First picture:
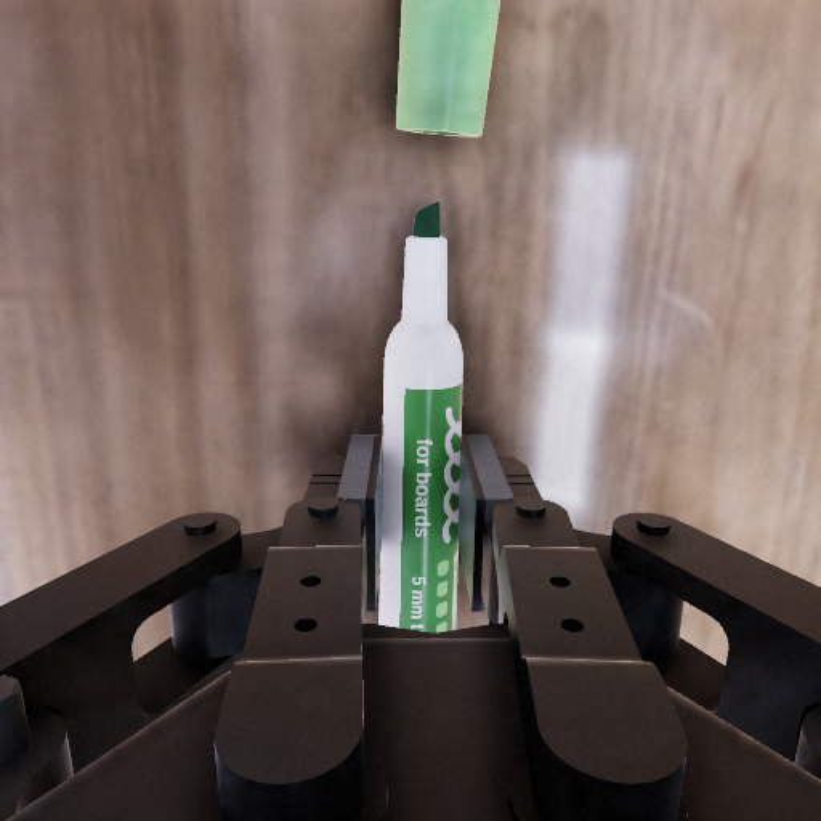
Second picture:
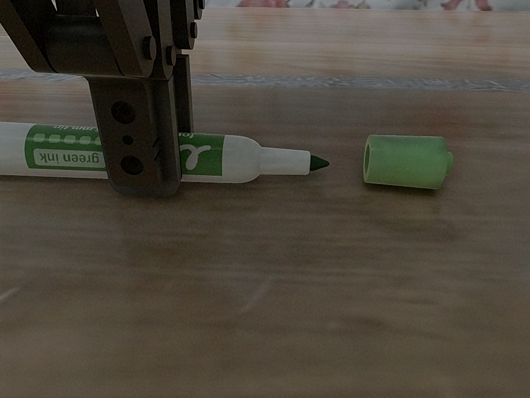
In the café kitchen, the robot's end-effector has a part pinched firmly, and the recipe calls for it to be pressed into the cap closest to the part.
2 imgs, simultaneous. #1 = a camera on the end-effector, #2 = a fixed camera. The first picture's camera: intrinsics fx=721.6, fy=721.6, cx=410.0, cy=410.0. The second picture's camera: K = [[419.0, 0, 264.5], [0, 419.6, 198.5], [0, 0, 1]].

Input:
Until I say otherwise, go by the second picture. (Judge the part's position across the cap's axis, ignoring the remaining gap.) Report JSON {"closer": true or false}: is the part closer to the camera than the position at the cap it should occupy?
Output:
{"closer": false}
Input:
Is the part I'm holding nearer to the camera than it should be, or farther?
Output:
It's farther than it should be.
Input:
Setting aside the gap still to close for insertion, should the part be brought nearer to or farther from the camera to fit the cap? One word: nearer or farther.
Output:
nearer
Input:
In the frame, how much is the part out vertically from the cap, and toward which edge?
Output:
2.4 mm, toward the bottom edge
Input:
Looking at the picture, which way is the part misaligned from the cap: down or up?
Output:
Down
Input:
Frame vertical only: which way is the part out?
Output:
Toward the bottom
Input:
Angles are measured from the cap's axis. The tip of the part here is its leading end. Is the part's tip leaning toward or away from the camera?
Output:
It's leaning away from the camera.
